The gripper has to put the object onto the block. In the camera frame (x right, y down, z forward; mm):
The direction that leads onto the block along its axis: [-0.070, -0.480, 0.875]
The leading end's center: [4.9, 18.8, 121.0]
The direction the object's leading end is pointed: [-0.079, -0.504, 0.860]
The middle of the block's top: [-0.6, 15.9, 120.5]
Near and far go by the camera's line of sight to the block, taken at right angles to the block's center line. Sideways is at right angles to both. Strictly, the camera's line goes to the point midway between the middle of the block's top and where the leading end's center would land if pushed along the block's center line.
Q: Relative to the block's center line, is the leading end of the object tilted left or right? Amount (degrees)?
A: 0 deg
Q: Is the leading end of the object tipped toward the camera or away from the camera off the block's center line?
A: Toward
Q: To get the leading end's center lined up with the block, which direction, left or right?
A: Left
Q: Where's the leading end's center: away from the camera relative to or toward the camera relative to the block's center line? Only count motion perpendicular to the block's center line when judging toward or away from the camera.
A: Away
